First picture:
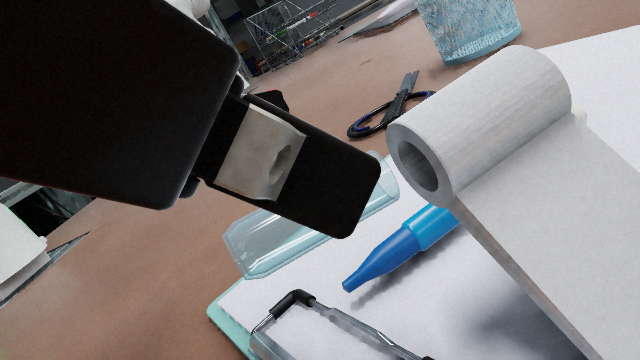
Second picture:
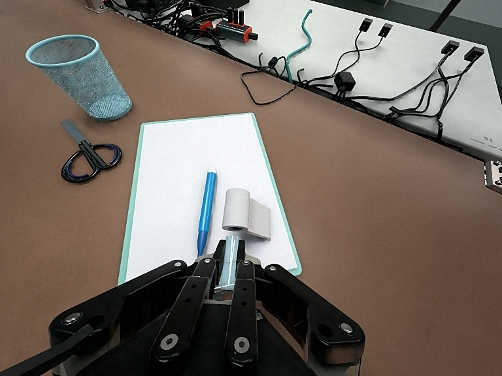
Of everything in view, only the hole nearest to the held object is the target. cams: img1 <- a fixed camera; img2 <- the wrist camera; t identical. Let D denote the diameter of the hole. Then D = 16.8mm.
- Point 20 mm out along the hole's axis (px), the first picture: x=359, y=206
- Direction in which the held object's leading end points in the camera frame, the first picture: [0.86, -0.46, 0.20]
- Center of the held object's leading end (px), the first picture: x=383, y=175
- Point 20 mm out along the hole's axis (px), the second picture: x=233, y=248
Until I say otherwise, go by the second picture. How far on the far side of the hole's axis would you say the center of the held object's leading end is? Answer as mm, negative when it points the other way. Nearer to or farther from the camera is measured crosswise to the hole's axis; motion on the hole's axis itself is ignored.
-3
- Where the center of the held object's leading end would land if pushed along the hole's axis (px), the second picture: x=234, y=228
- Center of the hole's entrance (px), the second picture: x=235, y=228
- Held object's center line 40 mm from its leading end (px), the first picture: x=251, y=248
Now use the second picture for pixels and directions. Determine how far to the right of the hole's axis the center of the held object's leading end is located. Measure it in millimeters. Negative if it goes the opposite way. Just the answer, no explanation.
-1
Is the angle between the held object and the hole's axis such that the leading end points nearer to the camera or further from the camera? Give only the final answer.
Further
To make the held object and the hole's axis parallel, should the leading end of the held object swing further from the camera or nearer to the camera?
Nearer
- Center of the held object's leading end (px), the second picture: x=233, y=237
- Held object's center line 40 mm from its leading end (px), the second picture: x=228, y=282
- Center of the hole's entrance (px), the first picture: x=417, y=166
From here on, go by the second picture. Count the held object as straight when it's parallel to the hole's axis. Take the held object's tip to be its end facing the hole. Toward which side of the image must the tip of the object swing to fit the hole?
Left
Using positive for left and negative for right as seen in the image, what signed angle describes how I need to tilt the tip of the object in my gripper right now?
2°
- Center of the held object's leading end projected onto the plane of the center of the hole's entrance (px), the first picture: x=411, y=156
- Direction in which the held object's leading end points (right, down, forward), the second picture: [0.06, -0.84, 0.54]
